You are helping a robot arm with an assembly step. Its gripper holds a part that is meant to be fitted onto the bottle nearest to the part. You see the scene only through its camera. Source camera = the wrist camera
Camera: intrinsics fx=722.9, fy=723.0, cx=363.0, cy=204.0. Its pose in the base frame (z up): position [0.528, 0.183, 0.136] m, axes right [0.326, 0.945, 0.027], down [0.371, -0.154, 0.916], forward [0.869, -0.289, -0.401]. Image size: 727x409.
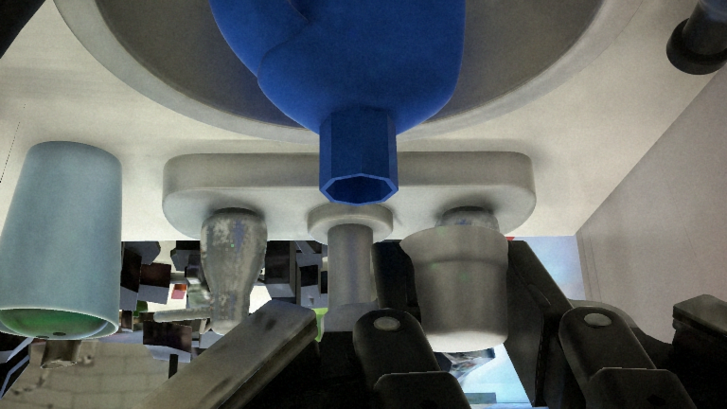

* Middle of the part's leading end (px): (452, 244)
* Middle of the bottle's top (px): (358, 190)
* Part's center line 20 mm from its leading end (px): (458, 329)
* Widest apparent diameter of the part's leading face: 110 px
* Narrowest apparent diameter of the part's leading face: 38 px
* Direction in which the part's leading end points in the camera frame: [-0.02, -0.91, 0.41]
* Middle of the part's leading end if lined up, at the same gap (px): (360, 262)
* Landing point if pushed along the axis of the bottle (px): (446, 170)

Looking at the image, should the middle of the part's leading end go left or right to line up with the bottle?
Left

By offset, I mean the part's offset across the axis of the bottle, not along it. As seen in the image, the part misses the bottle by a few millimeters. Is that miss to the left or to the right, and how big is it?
To the right, 22 mm

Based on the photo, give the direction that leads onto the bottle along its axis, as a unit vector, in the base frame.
[0.00, 0.00, -1.00]

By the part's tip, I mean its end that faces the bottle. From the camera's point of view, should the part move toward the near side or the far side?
Toward the far side.

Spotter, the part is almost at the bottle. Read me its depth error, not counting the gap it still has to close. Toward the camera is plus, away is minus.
+9 mm

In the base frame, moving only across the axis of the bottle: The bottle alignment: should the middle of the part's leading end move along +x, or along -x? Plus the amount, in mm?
+x, 3 mm

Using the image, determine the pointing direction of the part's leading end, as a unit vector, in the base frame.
[0.01, 0.01, -1.00]
